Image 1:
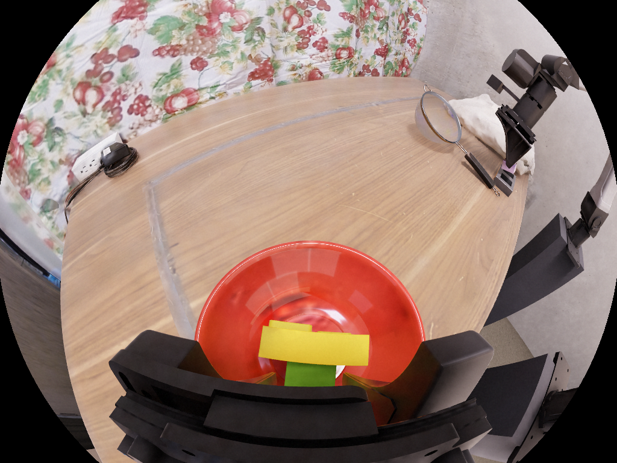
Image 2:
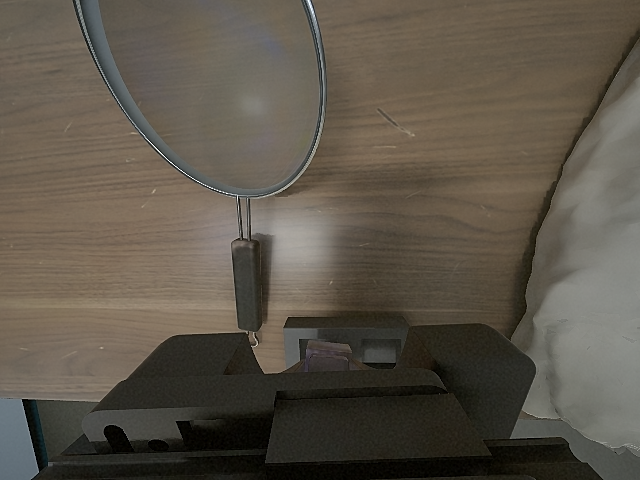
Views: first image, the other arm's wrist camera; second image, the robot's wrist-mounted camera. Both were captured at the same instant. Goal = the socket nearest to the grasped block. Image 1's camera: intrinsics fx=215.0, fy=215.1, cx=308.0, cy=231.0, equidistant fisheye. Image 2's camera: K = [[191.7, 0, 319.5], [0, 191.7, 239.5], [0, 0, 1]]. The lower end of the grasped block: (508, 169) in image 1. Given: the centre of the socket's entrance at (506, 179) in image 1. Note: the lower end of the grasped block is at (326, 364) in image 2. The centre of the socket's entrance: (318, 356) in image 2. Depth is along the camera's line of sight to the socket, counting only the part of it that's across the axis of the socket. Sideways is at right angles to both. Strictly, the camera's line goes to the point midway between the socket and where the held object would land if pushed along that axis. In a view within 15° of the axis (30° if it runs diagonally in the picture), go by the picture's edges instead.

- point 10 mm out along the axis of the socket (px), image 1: (508, 176)
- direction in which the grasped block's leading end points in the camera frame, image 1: [0.12, 0.79, 0.60]
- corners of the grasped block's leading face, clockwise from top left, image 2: (308, 340), (348, 344), (346, 390), (304, 385)
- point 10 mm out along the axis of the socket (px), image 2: (317, 365)
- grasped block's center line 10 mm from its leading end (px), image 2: (327, 370)
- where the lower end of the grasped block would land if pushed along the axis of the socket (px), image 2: (327, 347)
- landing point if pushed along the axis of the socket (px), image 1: (504, 176)

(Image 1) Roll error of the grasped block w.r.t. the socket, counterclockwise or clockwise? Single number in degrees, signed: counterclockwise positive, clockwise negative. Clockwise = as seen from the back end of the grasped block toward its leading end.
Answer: -7

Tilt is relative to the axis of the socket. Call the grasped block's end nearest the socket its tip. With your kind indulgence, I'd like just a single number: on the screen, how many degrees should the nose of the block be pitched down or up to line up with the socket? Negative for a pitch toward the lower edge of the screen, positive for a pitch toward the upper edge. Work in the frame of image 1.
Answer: +20°

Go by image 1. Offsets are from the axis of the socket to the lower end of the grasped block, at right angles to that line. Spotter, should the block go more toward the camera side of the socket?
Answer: Yes

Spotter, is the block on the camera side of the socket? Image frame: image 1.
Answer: No

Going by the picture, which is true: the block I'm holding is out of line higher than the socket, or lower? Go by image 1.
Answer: higher

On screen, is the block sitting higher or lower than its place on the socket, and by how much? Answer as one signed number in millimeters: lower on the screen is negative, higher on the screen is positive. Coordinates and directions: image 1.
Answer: +9.4 mm

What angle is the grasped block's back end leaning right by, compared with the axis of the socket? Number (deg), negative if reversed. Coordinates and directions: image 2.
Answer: 1
